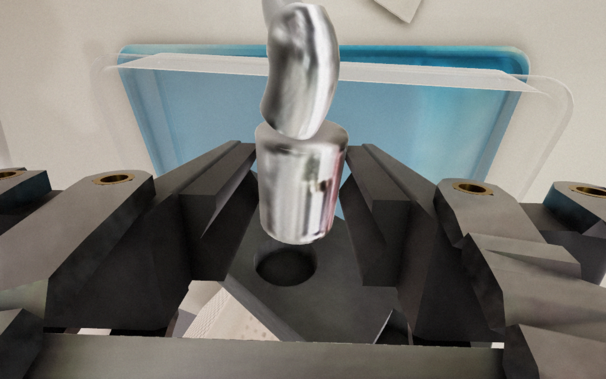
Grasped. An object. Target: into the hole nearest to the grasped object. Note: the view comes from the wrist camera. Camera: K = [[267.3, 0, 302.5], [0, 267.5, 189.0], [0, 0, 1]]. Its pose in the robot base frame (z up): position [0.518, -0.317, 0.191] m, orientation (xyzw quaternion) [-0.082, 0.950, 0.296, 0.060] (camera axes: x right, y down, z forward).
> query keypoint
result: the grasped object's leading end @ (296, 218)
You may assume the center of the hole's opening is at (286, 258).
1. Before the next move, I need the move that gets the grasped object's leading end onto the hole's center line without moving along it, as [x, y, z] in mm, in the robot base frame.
[4.7, 0.3, -4.8]
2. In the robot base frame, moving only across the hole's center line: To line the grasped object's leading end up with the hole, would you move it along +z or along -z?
-z
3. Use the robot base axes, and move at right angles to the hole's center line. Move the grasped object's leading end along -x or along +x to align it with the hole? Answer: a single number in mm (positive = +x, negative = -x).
5
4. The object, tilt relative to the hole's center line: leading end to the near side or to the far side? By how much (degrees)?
far side, 1 deg
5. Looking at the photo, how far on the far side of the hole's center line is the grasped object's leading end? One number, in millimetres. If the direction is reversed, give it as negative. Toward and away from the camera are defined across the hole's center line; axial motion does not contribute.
-5
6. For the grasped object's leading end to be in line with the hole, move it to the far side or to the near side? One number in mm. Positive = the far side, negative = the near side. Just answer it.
5
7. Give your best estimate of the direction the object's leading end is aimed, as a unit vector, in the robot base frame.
[-0.06, 1.00, -0.01]
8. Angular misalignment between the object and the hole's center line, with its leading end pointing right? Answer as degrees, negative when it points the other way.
0
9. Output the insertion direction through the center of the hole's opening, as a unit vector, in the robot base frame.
[-0.05, 1.00, 0.00]
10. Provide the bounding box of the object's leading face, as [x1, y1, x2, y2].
[260, 196, 332, 245]
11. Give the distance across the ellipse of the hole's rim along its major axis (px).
64 px
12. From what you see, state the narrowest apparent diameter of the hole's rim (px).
50 px
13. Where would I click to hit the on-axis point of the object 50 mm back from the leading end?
(304, 101)
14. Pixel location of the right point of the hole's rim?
(318, 260)
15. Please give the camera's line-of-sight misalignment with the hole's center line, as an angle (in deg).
41 deg
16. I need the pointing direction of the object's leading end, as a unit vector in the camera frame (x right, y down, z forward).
[-0.06, 0.82, 0.57]
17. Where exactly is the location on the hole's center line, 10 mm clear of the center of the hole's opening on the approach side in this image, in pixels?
(286, 245)
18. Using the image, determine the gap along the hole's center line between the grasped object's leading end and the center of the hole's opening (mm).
32 mm
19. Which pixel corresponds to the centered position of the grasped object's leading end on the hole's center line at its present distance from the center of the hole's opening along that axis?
(288, 210)
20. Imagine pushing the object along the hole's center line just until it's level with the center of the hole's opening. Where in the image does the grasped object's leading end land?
(293, 267)
